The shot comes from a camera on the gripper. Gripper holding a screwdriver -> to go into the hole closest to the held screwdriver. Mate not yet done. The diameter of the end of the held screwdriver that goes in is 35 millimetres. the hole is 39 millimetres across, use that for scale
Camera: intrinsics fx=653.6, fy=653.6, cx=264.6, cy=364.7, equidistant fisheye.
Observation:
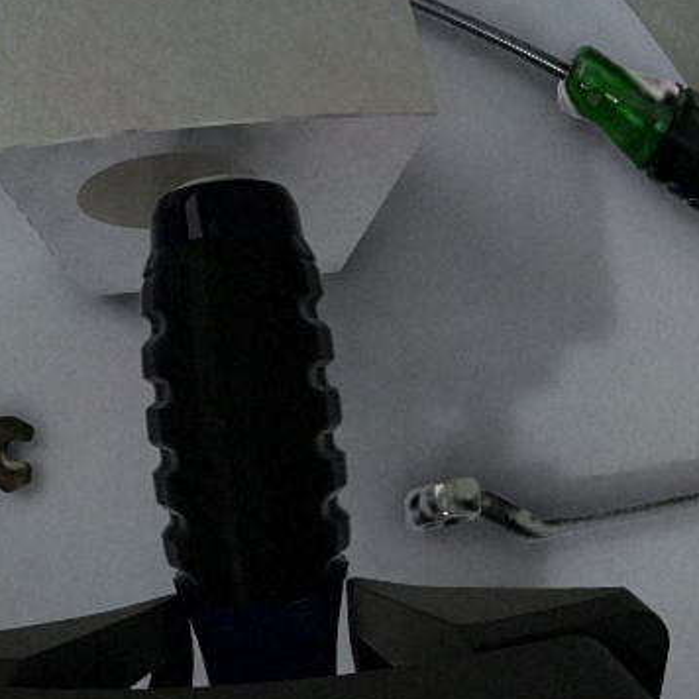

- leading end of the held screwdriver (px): (221, 185)
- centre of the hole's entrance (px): (168, 195)
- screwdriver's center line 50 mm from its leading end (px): (248, 455)
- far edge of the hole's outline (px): (174, 227)
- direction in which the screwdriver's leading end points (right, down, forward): [-0.10, -0.99, 0.02]
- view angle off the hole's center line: 66.1°
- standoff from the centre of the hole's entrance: 0.62 cm
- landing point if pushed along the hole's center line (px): (218, 156)
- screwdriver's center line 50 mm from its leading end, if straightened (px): (251, 457)
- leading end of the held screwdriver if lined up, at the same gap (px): (170, 222)
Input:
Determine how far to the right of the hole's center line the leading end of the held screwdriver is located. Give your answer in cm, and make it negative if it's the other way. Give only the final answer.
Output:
1.06
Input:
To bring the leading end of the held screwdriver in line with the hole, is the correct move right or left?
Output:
left
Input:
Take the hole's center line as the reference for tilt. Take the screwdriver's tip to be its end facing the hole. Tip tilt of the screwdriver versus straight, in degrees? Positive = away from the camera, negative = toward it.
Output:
-6.9°
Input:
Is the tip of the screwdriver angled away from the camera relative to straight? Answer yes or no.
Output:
no
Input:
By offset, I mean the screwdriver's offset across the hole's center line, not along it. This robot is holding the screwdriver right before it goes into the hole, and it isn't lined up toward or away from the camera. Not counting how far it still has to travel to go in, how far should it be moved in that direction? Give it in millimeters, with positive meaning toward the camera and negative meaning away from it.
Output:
-15.9 mm
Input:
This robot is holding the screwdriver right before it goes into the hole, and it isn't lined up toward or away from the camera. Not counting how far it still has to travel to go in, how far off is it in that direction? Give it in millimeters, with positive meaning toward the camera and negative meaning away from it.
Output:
+15.9 mm
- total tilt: 7.0°
